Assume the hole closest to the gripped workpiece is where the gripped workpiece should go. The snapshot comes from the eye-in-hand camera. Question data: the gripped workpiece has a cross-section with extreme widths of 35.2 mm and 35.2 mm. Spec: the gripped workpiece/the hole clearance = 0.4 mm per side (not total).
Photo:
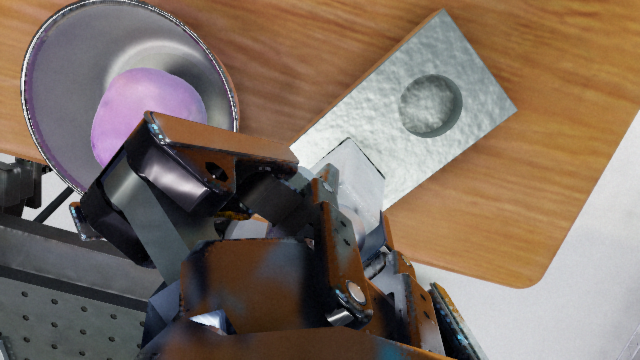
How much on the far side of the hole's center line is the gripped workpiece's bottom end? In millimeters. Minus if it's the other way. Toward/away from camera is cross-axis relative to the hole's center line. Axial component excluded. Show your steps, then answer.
Leading end at [345, 176], hole at [345, 176]
Gap along the axis ≈ 3.5 mm
Pushed straight in, it lands at [345, 175]
Its miss has a component of 1.2 px towards the camera
Scale that way ≈ 1.54 px/mm
Offset = 1.2 / 1.54 = 0.8 mm
Answer: -0.8

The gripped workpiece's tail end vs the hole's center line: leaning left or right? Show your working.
Leading end at [345, 176]
30 mm back along its center line: [341, 197]
If it were straight, that would be at [346, 195]
The difference has a component of 4.5 px left
At about 1.91 px/mm, that's 4.5 / 1.91 = 2.4 mm
Its tail end leans asin(2.4 / 30) = 5° that way, so its leading end points right
Answer: Left

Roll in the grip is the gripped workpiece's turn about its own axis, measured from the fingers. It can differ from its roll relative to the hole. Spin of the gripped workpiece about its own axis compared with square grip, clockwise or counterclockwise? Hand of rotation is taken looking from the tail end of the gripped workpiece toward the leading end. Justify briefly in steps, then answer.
Across its leading end, its midline runs from [327, 154] to [363, 198]
Square in the fingers, that would run from [324, 157] to [365, 196]
So it's rolled about 7° clockwise
Answer: Clockwise

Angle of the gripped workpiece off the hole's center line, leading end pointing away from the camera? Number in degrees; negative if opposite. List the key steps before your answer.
Leading end at [345, 176]
30 mm back along its center line: [341, 197]
If it were straight, that would be at [346, 195]
The difference has a component of 2.2 px away from the camera
At about 1.77 px/mm, that's 2.2 / 1.77 = 1.2 mm
Its tail end leans asin(1.2 / 30) = 2° that way, so its leading end points towards the camera
Answer: -2

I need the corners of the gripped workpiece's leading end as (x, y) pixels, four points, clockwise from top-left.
[305, 171], [350, 137], [386, 182], [341, 213]

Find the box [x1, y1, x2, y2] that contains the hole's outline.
[304, 135, 387, 213]

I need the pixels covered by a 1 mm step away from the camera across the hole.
1.5

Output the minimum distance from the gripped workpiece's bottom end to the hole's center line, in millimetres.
0.8 mm
